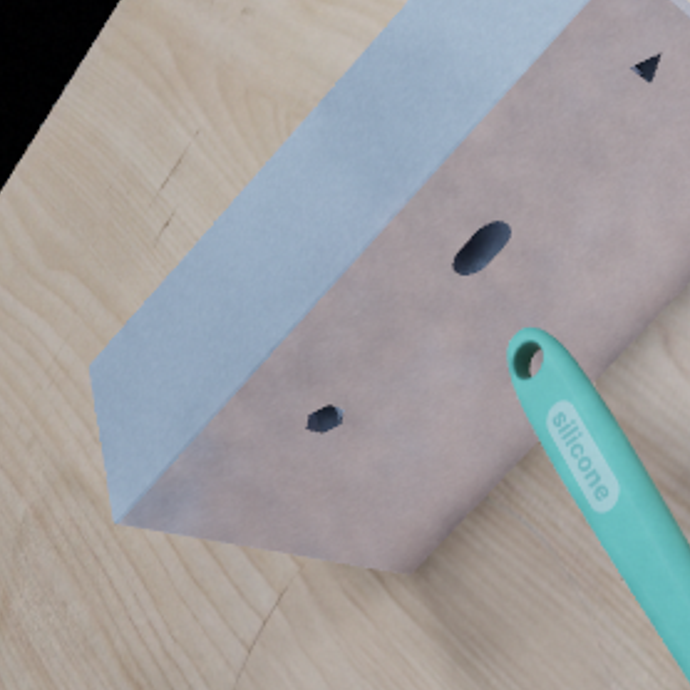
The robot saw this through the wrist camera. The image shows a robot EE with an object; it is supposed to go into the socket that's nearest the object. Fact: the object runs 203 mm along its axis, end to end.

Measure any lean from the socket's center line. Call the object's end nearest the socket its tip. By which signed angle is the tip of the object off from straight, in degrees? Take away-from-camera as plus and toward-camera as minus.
-6°
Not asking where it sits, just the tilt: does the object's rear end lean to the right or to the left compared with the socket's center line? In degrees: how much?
Right, 2 deg
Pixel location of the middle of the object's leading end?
(519, 334)
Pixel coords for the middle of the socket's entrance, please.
(482, 248)
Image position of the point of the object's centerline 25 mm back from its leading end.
(575, 427)
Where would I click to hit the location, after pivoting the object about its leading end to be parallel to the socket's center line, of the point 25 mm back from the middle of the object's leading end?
(568, 423)
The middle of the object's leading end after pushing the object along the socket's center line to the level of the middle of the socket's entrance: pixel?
(471, 247)
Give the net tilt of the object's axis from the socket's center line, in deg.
6 deg
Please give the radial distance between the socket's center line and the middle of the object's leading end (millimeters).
2.6 mm
